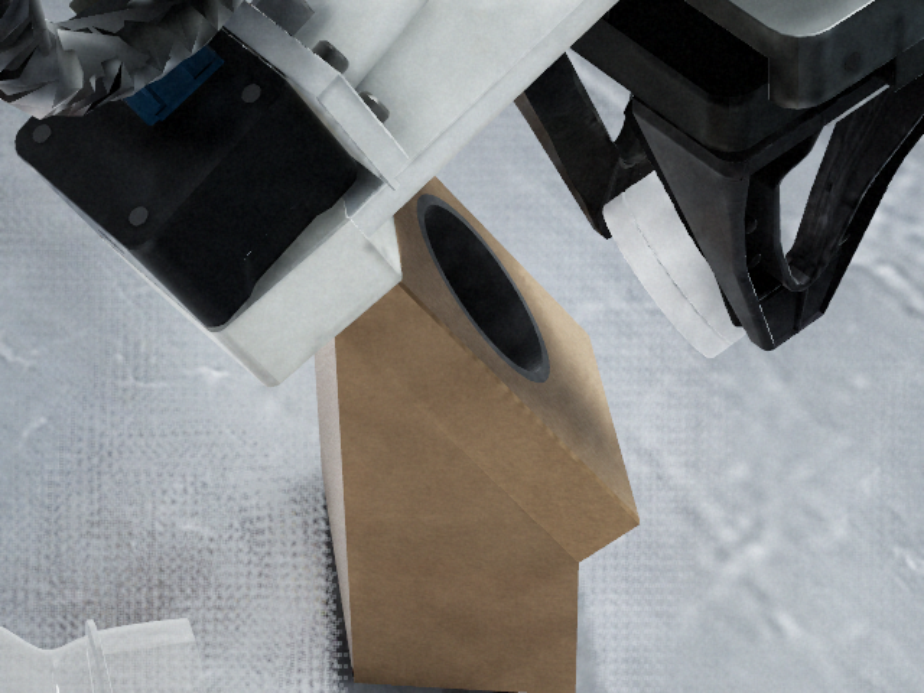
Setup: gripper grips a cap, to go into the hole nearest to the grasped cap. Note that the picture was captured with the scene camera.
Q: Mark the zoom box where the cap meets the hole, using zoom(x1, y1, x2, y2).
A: zoom(360, 70, 910, 620)
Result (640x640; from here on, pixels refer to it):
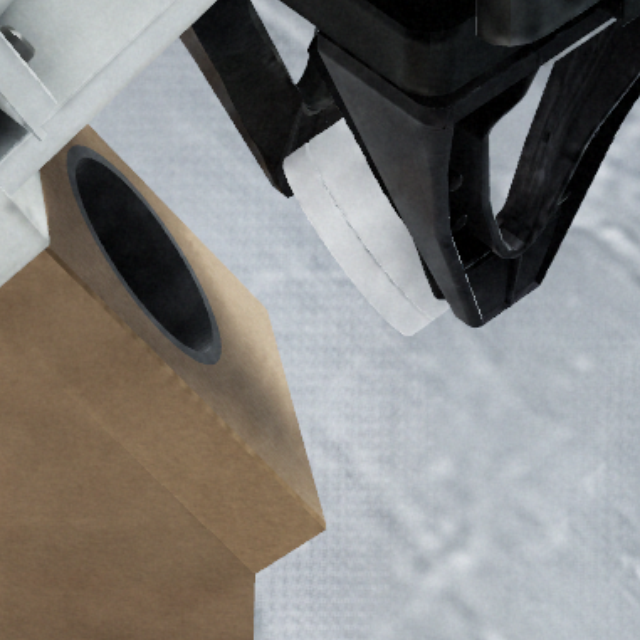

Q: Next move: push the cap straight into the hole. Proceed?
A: Not yet. Tilt the cap's rear end 2 degrees down in the image and 5 degrees towards the camera, pivoting on its leading end. Shift the cap 15 mm up in the image and 8 mm away from the camera. Then slide it straight in.

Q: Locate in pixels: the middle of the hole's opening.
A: (144, 254)

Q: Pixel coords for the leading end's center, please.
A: (346, 248)

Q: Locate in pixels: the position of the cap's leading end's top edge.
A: (283, 159)

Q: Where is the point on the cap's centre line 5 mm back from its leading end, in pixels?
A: (375, 227)

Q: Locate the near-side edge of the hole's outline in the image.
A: (117, 270)

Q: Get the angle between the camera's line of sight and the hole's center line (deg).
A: 75

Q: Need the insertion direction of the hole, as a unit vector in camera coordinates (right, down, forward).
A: [-0.80, 0.53, 0.28]

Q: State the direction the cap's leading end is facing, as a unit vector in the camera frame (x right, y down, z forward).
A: [-0.79, 0.57, 0.20]

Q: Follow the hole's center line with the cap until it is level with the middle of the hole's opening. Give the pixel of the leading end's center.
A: (191, 349)
